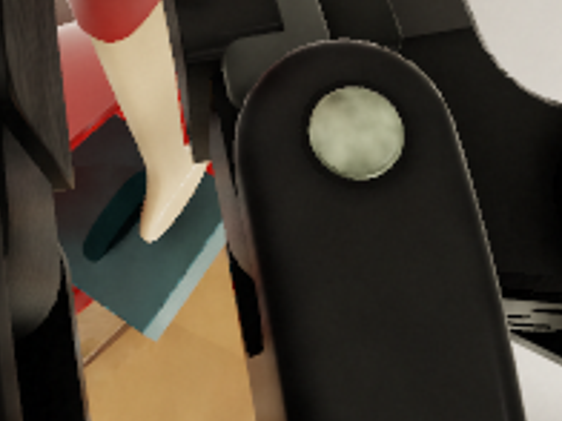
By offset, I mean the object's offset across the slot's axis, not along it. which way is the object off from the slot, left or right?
right
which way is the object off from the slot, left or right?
right
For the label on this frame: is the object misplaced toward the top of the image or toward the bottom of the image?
Bottom
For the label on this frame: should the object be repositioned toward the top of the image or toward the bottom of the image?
Top
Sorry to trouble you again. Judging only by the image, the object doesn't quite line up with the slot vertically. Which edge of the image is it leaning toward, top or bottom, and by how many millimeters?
Bottom, 1.7 mm
